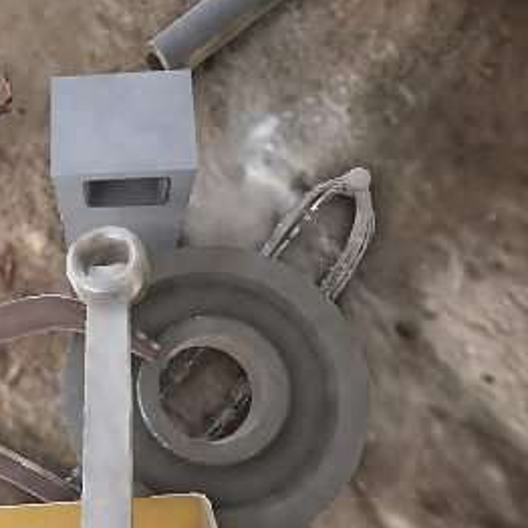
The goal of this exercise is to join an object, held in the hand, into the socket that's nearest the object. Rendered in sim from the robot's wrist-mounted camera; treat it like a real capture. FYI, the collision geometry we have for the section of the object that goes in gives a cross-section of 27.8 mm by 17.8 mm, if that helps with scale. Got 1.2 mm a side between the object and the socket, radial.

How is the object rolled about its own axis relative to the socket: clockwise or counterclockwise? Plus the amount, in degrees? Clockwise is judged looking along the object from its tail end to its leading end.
9.2 deg counterclockwise
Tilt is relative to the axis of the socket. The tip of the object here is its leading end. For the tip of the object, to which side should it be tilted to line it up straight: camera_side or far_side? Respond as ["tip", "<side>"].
["tip", "camera_side"]
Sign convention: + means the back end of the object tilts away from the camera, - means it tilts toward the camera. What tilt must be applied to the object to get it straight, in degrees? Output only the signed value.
+13.1
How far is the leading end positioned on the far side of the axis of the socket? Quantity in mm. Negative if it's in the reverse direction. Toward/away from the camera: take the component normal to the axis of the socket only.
-4.8
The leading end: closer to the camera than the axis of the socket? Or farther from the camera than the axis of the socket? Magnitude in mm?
4.8 mm closer
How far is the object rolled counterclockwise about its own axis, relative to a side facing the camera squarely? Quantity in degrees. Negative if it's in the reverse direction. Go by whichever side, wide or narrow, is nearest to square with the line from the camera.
9.8
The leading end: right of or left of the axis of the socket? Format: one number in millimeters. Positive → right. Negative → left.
-7.5
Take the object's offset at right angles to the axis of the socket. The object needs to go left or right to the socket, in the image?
Right
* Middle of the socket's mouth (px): [126, 193]
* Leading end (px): [107, 237]
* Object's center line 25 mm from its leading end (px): [109, 296]
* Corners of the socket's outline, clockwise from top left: [86, 181], [168, 177], [163, 203], [88, 206]
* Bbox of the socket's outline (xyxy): [86, 177, 168, 206]
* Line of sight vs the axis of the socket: 61.8 deg
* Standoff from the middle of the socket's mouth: 20.3 mm
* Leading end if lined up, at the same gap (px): [128, 242]
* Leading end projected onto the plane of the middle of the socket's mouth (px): [106, 187]
